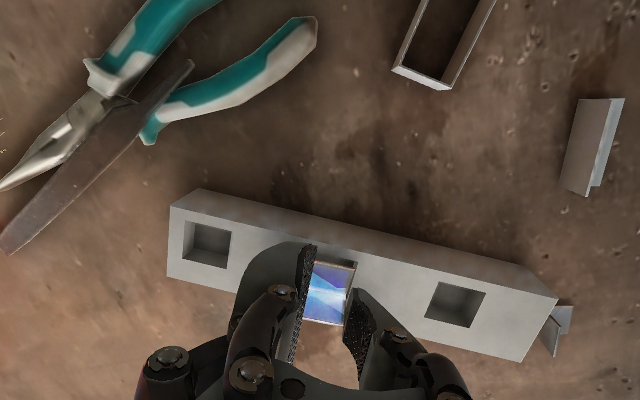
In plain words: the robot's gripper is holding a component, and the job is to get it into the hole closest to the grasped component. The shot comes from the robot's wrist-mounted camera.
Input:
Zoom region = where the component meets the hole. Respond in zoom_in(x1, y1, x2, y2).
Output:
zoom_in(260, 210, 380, 330)
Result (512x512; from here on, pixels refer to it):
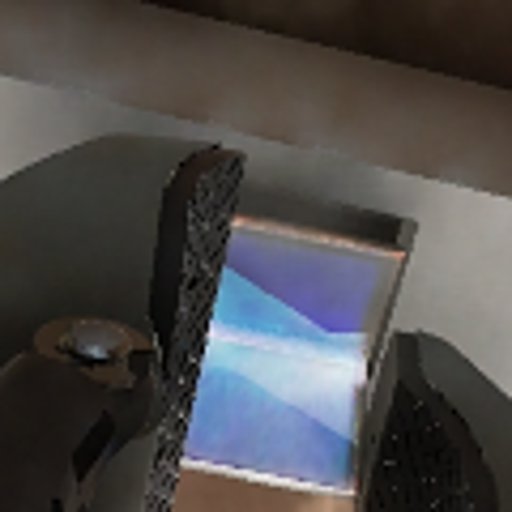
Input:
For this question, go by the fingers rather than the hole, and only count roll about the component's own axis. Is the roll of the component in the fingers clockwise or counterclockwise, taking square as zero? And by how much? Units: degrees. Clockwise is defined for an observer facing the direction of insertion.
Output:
0°
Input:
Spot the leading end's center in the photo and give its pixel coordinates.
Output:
(293, 290)
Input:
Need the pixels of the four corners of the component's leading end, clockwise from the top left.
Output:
(219, 207), (403, 245), (363, 367), (190, 332)
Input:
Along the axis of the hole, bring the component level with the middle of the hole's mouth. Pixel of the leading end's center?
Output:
(294, 277)
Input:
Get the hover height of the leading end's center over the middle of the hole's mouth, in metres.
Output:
0.0026 m
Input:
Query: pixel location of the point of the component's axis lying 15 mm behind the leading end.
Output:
(286, 391)
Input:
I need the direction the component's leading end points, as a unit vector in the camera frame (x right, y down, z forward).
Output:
[0.08, -0.48, 0.87]
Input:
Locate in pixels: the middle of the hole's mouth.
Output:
(297, 278)
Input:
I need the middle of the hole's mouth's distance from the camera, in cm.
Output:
15.4 cm
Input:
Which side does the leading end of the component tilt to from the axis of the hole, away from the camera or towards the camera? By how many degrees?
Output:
towards, 10°
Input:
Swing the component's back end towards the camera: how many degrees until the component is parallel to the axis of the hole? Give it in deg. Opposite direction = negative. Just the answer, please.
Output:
+10
